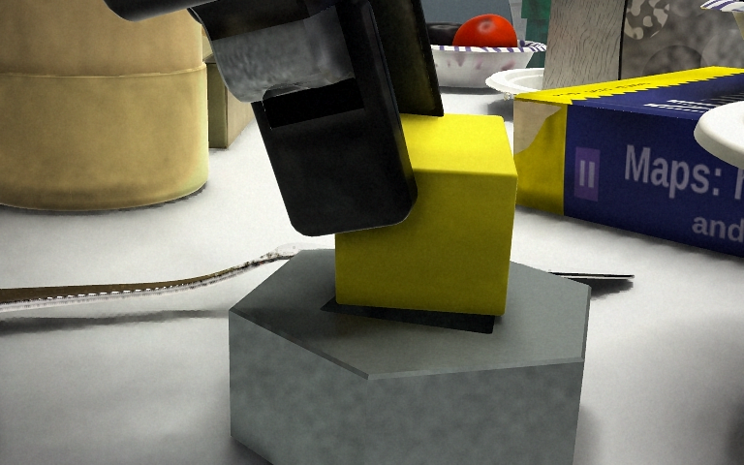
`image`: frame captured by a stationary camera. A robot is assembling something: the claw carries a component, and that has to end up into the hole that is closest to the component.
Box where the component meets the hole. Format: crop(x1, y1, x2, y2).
crop(270, 80, 570, 380)
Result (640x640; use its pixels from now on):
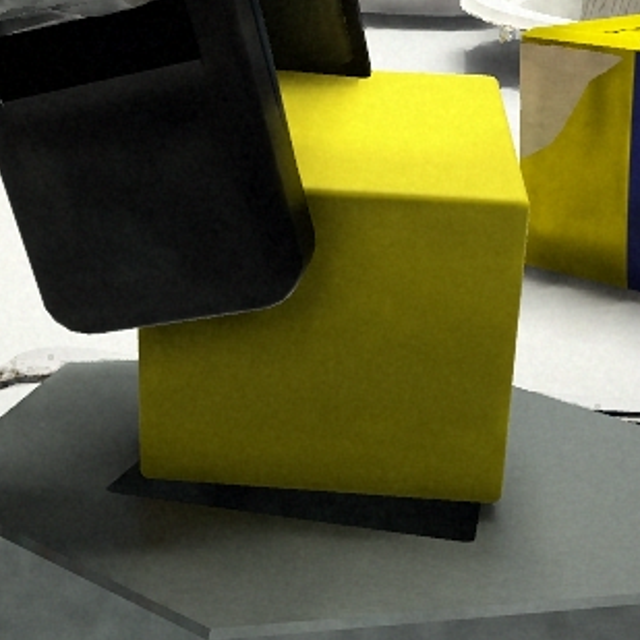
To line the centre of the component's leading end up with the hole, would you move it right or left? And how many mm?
left, 0.6 mm
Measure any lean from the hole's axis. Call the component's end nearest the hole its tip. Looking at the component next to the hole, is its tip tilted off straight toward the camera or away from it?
Its tip is tilted off away from the camera.
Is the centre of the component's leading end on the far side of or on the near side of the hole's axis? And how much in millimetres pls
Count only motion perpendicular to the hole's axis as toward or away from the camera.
far side, 2.9 mm
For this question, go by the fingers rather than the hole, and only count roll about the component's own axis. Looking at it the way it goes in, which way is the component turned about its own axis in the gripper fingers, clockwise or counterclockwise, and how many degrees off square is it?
8° counterclockwise
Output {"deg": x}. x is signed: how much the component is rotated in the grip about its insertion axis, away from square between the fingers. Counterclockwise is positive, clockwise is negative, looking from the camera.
{"deg": 8}
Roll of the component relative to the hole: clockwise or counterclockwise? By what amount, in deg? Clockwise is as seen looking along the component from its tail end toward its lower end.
counterclockwise, 9 degrees
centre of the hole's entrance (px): (320, 459)
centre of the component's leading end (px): (329, 411)
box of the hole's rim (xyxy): [112, 397, 489, 541]
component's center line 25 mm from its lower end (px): (338, 164)
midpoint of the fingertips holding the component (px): (230, 233)
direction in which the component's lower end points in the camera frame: [0.00, 0.88, 0.48]
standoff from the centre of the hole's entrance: 3.7 mm
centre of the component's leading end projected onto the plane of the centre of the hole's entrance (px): (327, 448)
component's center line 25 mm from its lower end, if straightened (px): (343, 146)
